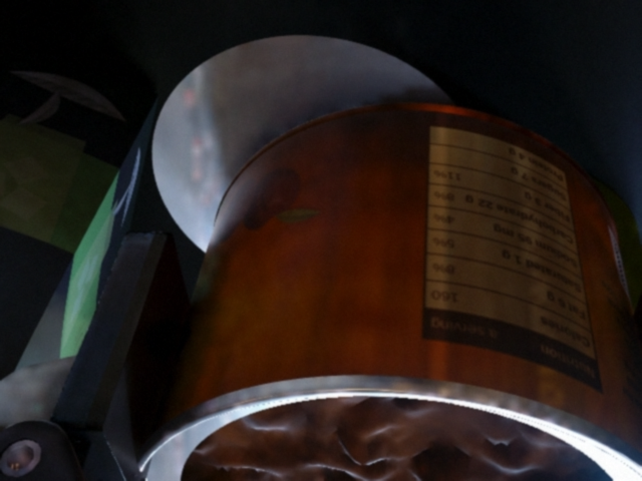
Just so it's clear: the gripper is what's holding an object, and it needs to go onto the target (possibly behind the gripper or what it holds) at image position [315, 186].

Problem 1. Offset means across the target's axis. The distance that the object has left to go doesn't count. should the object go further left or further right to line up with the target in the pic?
further left
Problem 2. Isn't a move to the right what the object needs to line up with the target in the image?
No
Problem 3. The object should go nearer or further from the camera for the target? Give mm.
Nearer, 10.6 mm.
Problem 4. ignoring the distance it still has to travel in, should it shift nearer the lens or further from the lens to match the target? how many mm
nearer the lens, 10.6 mm
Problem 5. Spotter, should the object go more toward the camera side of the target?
Yes
